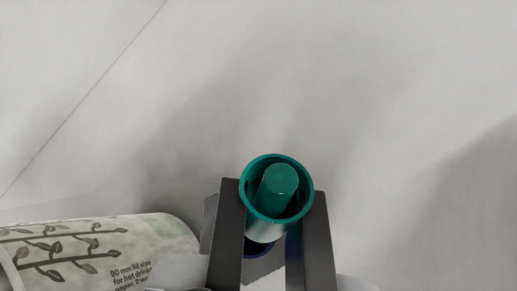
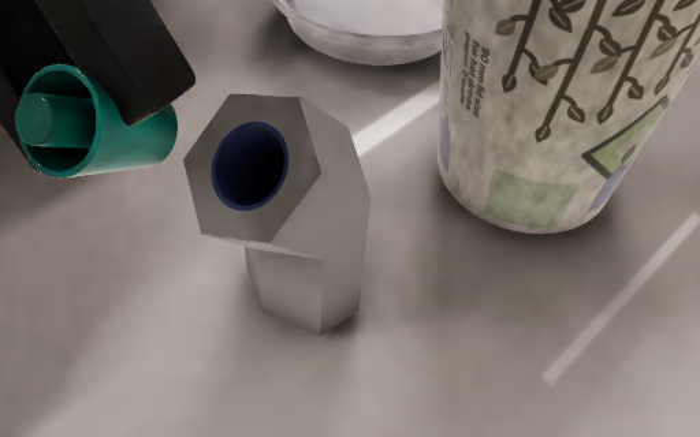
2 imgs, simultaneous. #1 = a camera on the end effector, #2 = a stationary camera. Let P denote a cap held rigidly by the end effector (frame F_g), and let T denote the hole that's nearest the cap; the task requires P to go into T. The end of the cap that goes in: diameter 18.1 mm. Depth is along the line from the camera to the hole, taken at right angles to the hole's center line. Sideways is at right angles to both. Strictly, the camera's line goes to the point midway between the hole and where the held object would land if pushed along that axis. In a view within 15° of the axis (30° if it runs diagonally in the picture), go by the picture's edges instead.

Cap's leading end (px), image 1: (262, 218)
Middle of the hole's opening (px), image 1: (249, 228)
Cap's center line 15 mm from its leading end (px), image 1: (271, 198)
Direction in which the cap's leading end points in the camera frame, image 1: [-0.16, 0.48, 0.86]
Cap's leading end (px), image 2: (146, 128)
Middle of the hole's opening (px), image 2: (248, 165)
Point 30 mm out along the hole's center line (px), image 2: (164, 129)
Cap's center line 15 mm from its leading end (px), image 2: (90, 123)
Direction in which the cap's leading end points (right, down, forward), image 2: [0.42, -0.05, 0.90]
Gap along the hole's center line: 32.8 mm
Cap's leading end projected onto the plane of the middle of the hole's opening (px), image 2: (242, 168)
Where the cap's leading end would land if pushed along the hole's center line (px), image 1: (254, 229)
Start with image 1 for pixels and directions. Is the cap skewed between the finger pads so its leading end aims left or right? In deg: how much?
2° left
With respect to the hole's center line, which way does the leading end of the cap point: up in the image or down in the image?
Down
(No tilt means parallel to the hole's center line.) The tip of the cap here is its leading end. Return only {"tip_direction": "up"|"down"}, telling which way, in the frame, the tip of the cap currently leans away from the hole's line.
{"tip_direction": "down"}
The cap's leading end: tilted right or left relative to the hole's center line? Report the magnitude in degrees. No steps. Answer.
5° left
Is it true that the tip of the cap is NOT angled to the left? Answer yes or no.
no
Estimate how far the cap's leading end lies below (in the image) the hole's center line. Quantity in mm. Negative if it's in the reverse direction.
0.4
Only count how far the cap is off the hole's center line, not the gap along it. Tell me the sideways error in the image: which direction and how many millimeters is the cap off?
Right, 1.9 mm
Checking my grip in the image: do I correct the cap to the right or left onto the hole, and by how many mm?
Left, 1.9 mm
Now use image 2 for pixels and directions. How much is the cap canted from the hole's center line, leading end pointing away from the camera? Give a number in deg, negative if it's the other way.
6
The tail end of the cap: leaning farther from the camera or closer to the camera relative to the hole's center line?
Closer
